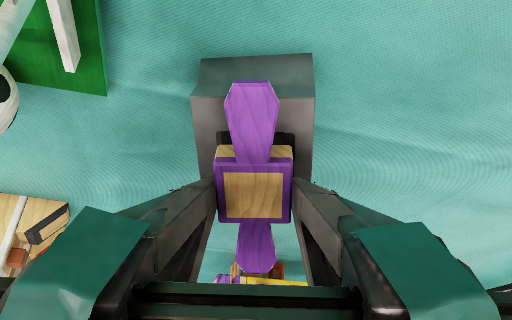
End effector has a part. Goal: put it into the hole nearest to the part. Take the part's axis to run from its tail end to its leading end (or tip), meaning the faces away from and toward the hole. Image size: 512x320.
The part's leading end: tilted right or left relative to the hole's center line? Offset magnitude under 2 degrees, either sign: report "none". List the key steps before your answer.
Leading end at (255, 174)
10 mm back along its center line: (254, 187)
If it were straight, that would be at (252, 187)
The difference has a component of 2.0 px right
At about 2.36 px/mm, that's 2.0 / 2.36 = 0.8 mm
Its tail end leans asin(0.8 / 10) = 5° that way, so its leading end points left
Answer: left
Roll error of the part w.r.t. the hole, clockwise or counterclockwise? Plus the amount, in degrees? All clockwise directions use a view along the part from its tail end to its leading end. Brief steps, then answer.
Across its leading end, its midline runs from (220, 173) to (290, 174)
Matched to the hole, that would run from (220, 174) to (290, 173)
So it's rolled about 1° clockwise
Answer: clockwise, 1 degree
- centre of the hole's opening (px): (256, 165)
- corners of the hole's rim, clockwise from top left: (215, 130), (295, 132), (293, 198), (221, 194)
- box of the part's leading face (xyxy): [217, 143, 291, 202]
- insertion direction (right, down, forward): [0.12, -0.52, 0.85]
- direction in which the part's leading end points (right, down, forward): [0.04, -0.54, 0.84]
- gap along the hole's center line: 6.9 mm
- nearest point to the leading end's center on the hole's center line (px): (254, 174)
